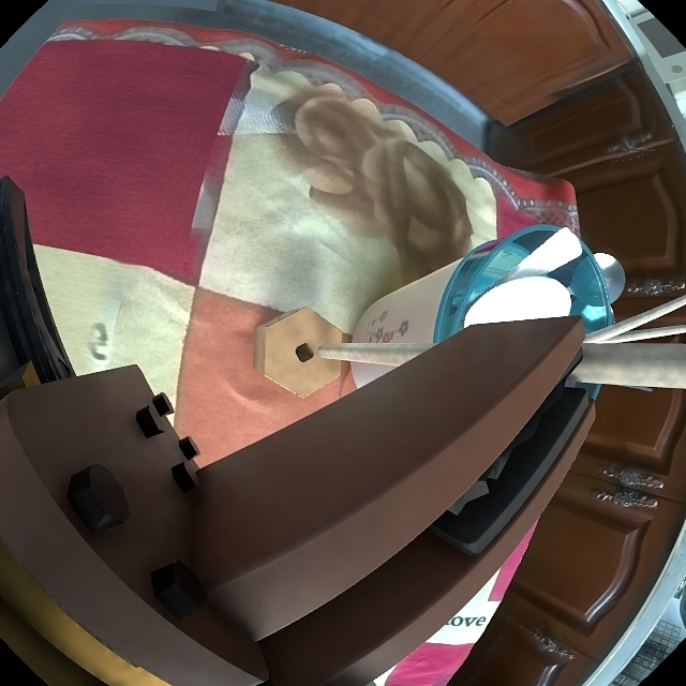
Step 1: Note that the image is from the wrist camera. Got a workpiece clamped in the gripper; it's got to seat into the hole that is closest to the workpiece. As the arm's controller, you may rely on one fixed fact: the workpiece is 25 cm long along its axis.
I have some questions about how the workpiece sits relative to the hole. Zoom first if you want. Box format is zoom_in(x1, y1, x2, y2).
zoom_in(270, 300, 380, 410)
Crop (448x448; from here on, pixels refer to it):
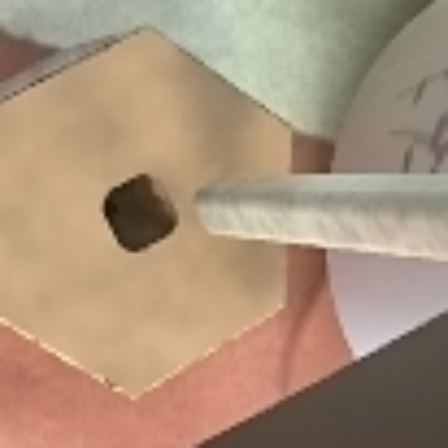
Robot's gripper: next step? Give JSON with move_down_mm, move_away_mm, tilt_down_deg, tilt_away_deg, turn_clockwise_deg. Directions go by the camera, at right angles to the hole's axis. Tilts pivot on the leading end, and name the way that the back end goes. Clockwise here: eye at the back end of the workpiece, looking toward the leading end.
{"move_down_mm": 2.5, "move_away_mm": -8.6, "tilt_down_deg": 1, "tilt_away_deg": 1, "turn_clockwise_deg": 0}
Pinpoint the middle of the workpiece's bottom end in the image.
(219, 204)
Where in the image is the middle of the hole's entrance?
(140, 212)
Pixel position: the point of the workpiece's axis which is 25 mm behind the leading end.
(294, 208)
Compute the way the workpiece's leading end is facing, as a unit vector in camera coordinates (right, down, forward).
[-0.40, 0.00, 0.92]
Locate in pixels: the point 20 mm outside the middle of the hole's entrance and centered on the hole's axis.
(190, 221)
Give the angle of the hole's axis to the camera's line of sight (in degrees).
17.7 degrees
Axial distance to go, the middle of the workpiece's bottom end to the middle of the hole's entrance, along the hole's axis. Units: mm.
6.7 mm
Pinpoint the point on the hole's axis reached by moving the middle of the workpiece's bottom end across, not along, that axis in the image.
(155, 215)
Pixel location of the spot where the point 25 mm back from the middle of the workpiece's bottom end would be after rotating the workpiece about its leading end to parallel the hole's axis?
(297, 214)
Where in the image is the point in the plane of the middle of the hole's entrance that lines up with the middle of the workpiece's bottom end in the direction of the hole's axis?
(201, 202)
